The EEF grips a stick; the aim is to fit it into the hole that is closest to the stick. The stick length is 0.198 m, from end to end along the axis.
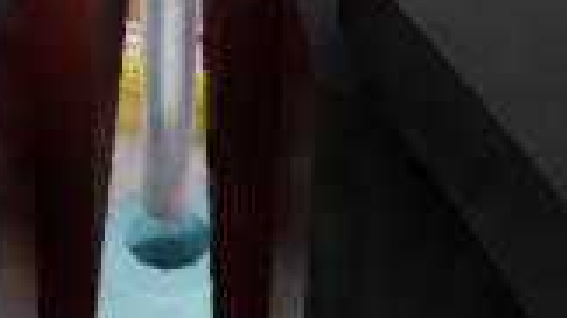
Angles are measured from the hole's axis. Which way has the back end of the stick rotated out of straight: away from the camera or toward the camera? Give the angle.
Toward the camera, 8°
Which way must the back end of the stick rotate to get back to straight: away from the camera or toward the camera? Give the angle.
Away from the camera, 8°
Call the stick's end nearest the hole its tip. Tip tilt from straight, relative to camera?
8° away from the camera.
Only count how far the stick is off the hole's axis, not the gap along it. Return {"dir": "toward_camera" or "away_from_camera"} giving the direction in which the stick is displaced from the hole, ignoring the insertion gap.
{"dir": "away_from_camera"}
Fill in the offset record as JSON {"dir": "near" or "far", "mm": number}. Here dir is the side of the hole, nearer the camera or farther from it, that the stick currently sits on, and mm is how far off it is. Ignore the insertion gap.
{"dir": "far", "mm": 5.2}
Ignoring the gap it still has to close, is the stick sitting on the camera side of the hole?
No
